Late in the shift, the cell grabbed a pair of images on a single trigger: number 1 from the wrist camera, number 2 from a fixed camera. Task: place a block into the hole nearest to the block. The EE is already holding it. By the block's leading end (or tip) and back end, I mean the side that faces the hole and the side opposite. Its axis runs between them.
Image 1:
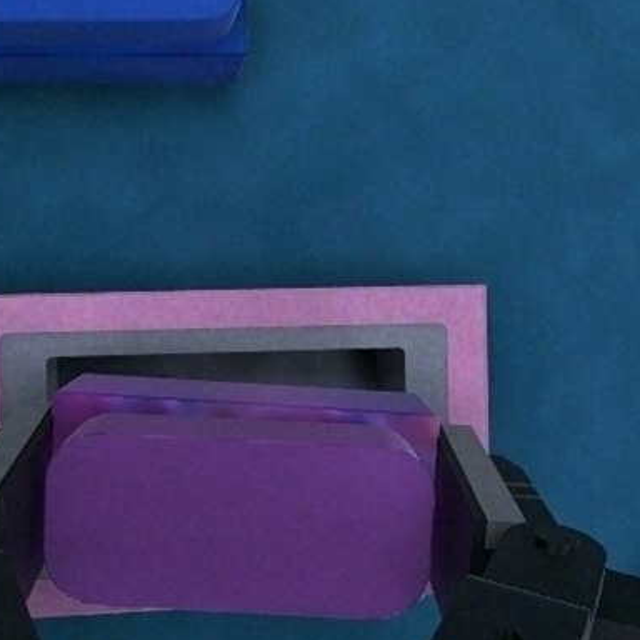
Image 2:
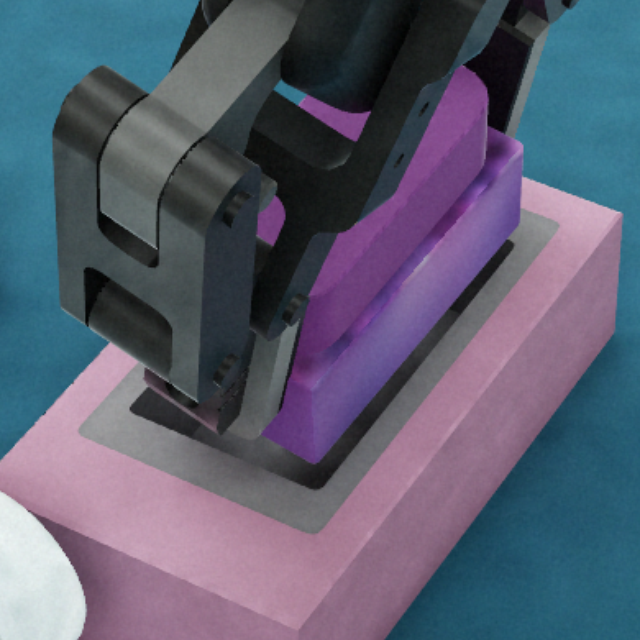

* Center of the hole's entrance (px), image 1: (231, 449)
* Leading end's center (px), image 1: (244, 465)
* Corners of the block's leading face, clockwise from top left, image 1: (80, 372), (419, 392), (406, 557), (73, 537)
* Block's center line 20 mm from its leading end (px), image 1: (243, 496)
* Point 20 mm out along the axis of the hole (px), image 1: (243, 467)
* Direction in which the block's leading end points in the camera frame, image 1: [0.01, -0.10, 1.00]
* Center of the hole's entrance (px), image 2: (328, 325)
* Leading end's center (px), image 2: (346, 302)
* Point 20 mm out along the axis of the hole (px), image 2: (327, 236)
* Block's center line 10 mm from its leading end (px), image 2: (346, 264)
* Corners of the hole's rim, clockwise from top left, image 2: (337, 175), (519, 243), (318, 492), (126, 410)
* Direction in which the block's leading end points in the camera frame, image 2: [0.01, 0.63, 0.78]
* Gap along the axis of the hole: 4.8 mm
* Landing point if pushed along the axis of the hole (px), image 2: (346, 323)
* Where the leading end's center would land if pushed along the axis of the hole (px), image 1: (241, 461)
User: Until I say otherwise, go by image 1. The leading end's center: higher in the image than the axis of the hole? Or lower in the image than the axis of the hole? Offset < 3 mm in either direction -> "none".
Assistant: none
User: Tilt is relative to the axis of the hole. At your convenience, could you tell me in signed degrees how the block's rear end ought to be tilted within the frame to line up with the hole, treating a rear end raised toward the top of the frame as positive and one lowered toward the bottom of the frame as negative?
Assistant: +4°
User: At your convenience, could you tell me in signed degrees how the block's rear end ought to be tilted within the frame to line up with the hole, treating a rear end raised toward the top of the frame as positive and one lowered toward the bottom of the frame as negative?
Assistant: +4°
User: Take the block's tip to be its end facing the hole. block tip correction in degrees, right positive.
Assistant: -7
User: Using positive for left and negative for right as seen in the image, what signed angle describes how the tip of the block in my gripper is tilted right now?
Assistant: -7°
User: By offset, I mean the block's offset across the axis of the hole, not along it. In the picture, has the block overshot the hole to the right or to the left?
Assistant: It has overshot to the right.
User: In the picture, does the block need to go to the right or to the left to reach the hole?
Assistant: It needs to go to the left.
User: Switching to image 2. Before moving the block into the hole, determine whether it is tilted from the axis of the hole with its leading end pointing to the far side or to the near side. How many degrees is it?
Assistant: 8° to the far side
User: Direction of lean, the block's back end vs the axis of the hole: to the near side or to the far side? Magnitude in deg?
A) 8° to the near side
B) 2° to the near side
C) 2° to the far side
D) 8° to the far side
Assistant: A
